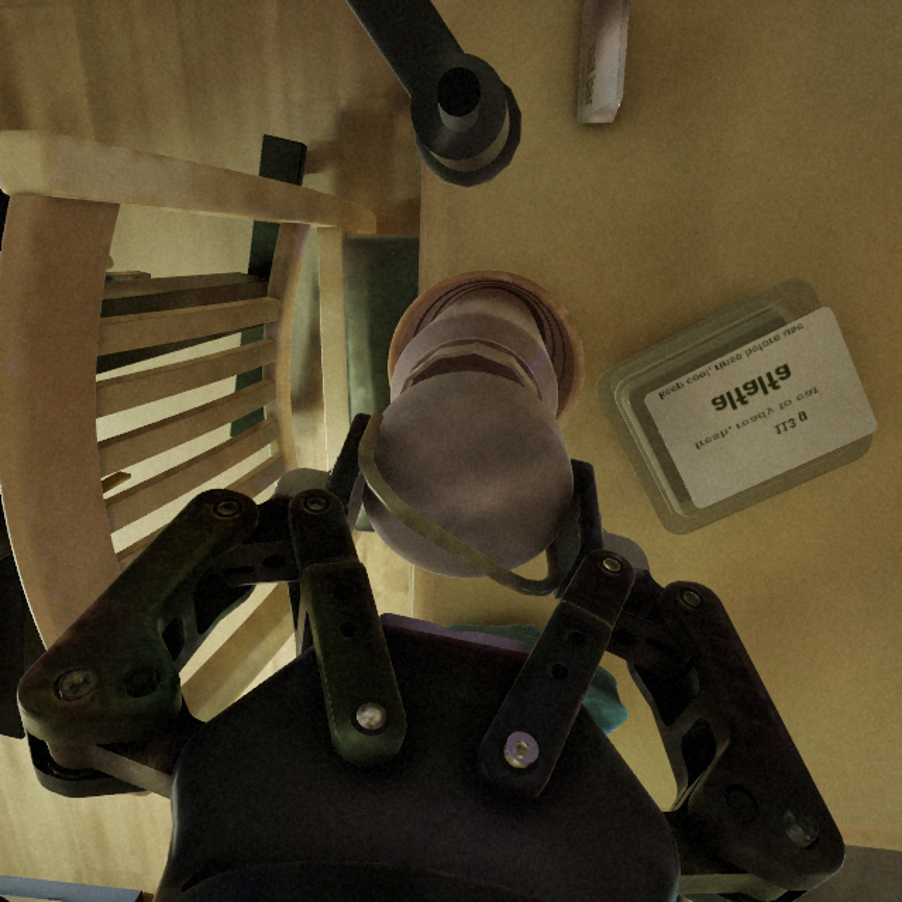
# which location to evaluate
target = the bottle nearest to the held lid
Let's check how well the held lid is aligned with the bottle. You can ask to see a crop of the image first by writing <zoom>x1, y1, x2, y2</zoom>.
<zoom>320, 300, 640, 620</zoom>
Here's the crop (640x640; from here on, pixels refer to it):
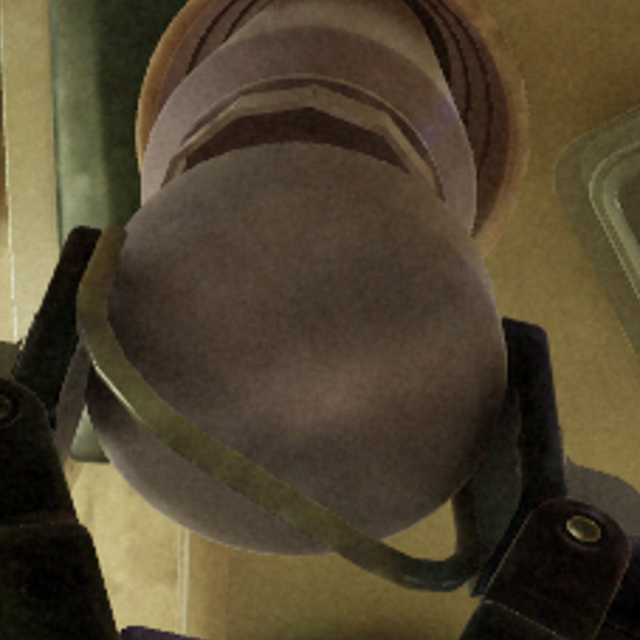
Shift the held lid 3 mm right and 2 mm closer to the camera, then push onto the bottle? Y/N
No. That move goes the wrong way. Tilt the held lid's back end 3 degrees left and 9 degrees closer to the camera, pivoting on its leading end. Move the held lid 3 mm left and 2 mm closer to the camera. Then push it straight on.
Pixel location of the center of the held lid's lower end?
x=295, y=328
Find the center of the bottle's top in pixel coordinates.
x=293, y=248
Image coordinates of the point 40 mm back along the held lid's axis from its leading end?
x=284, y=482
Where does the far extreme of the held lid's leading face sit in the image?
x=258, y=487
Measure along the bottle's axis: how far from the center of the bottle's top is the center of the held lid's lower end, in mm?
37 mm
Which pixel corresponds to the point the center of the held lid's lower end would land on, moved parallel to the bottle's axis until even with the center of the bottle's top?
x=308, y=262
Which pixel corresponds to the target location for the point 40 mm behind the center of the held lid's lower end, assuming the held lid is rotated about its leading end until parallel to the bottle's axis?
x=275, y=433
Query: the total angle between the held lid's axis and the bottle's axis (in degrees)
10 degrees
